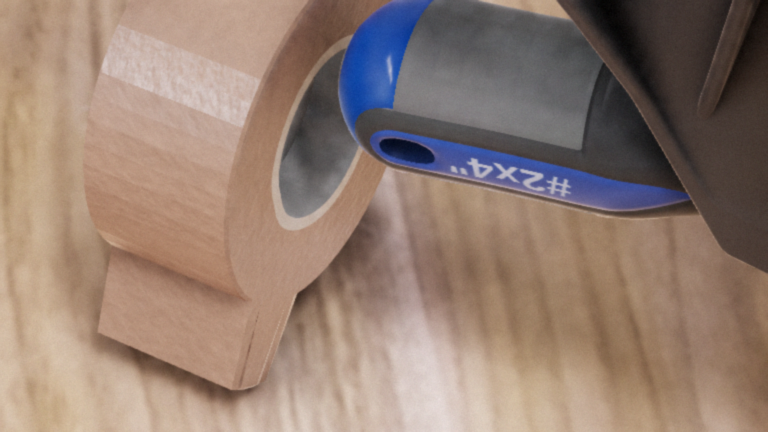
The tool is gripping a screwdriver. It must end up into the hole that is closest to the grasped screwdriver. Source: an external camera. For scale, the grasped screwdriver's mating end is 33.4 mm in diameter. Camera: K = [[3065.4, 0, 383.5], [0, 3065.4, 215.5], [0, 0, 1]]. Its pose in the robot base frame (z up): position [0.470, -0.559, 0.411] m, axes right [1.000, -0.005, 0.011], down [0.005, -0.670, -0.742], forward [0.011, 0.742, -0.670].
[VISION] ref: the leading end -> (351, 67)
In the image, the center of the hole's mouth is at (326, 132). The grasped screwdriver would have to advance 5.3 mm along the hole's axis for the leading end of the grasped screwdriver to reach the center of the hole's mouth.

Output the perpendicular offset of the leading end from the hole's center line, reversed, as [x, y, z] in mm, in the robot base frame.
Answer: [-0.1, -0.1, -18.0]
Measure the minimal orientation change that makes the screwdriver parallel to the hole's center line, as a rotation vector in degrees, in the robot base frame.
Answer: [3, 5, -6]
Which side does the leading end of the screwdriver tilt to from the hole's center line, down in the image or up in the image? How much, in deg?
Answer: 8.3° down
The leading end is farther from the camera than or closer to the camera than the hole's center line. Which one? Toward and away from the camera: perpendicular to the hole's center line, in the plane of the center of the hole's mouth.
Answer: Closer
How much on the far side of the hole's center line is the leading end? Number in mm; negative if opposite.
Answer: -12
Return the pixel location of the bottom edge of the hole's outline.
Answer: (293, 218)
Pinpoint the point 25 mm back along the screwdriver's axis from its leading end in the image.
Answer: (475, 93)
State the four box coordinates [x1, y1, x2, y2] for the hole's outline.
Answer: [279, 46, 372, 218]
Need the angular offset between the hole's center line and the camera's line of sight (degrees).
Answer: 66.9
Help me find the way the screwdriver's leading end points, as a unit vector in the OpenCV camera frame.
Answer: [-0.91, -0.21, 0.36]
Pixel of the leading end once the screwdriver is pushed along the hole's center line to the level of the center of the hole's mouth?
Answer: (327, 58)
